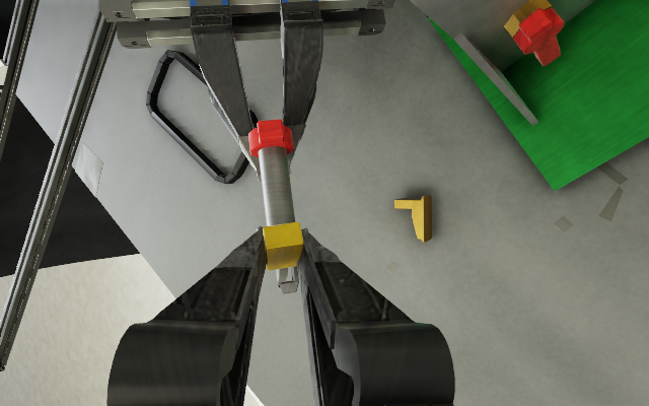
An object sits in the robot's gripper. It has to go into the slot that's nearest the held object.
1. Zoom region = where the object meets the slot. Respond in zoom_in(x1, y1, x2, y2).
zoom_in(240, 230, 350, 340)
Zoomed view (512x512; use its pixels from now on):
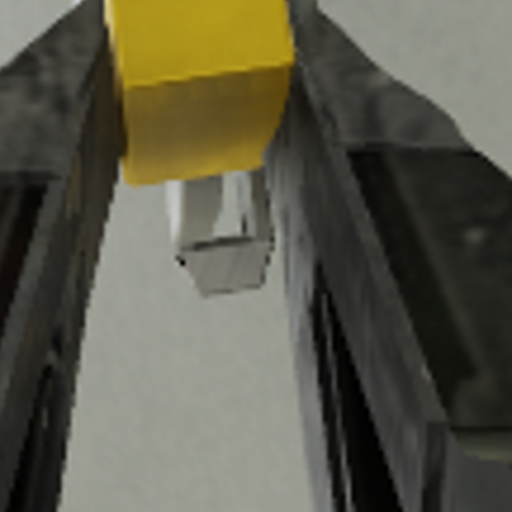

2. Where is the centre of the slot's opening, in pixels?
(218, 183)

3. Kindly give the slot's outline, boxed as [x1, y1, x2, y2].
[186, 125, 249, 242]

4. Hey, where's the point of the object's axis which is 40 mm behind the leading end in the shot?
(198, 63)

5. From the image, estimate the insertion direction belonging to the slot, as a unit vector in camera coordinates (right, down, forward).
[-0.11, 0.23, 0.97]

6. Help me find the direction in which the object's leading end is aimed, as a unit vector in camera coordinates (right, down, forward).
[-0.10, 0.44, 0.89]

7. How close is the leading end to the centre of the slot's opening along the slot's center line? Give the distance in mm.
Can't tell exactly from nearly end-on: about 0 to 17 mm. A side view would help.

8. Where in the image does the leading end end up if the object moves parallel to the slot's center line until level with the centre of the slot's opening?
(190, 224)

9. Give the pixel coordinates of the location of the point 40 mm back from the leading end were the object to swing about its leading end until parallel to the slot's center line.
(196, 188)

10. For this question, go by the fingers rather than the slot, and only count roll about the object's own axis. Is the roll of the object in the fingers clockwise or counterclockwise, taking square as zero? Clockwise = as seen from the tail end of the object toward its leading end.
Counterclockwise

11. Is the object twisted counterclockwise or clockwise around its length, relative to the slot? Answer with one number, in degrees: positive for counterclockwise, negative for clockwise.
2

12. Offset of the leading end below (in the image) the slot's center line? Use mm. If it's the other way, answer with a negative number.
4

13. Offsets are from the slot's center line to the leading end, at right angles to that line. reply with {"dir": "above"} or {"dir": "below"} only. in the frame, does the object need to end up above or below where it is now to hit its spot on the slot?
{"dir": "above"}

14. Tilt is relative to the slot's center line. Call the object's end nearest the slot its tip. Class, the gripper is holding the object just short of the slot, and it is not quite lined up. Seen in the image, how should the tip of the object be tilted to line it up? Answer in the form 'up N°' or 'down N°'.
up 13°

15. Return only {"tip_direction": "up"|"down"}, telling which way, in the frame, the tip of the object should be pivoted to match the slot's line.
{"tip_direction": "up"}
